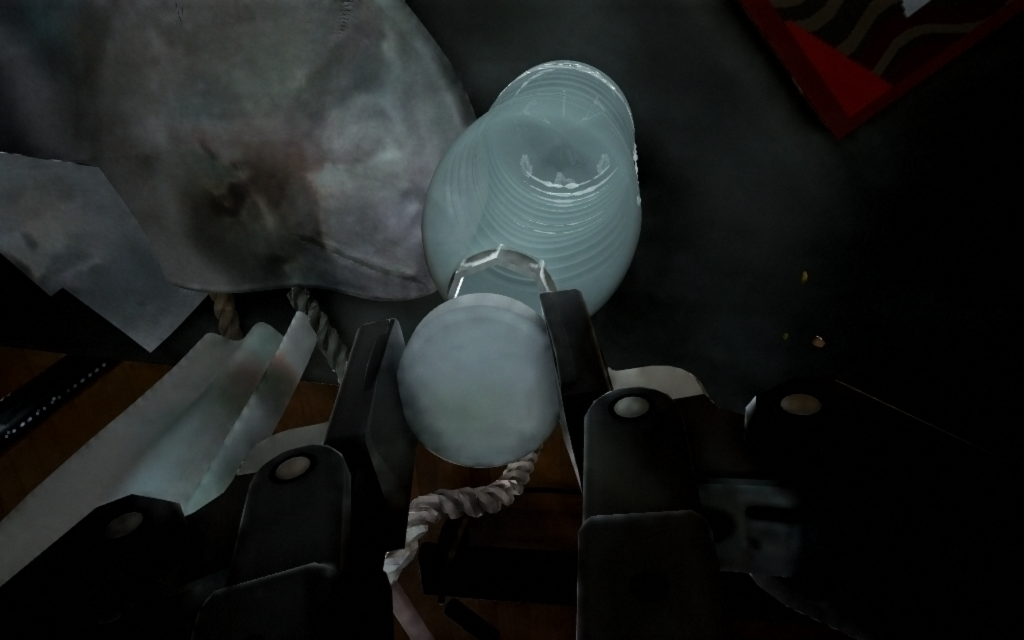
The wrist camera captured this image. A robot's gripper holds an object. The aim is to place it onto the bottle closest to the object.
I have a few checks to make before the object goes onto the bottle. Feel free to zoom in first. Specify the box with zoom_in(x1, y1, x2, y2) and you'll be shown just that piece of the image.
zoom_in(340, 200, 650, 510)
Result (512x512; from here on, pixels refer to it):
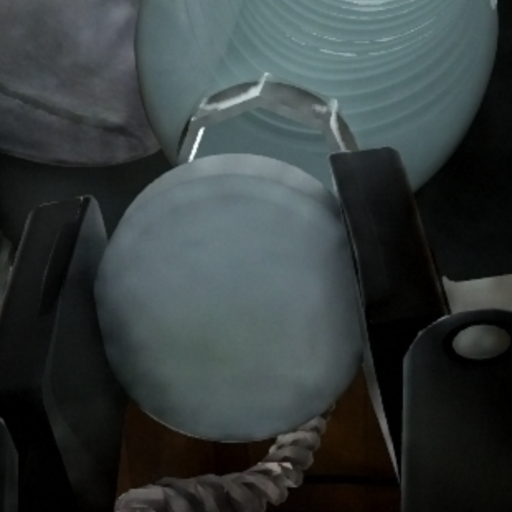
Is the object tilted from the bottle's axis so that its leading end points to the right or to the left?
left
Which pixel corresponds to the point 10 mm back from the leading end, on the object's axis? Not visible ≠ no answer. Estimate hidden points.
[233, 310]
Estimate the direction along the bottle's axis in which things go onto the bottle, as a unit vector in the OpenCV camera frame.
[0.13, -0.45, 0.89]
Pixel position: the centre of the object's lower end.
[237, 280]
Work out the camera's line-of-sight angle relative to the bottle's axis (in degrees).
27
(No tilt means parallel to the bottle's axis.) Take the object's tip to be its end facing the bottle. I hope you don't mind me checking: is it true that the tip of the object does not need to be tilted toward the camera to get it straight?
No
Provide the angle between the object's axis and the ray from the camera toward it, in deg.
18
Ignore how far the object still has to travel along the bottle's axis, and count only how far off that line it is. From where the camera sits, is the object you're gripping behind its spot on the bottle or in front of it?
Behind
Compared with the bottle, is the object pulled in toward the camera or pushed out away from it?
Pushed out
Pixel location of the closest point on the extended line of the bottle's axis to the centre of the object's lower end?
[236, 267]
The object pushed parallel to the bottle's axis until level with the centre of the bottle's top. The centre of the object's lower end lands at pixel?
[264, 197]
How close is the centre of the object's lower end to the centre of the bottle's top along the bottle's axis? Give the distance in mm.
21.2 mm
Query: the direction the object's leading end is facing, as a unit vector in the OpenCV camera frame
[0.00, -0.24, 0.97]
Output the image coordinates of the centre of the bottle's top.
[263, 185]
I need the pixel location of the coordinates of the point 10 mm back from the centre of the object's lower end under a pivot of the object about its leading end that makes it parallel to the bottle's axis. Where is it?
[221, 328]
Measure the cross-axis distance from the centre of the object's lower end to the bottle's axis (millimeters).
1.7
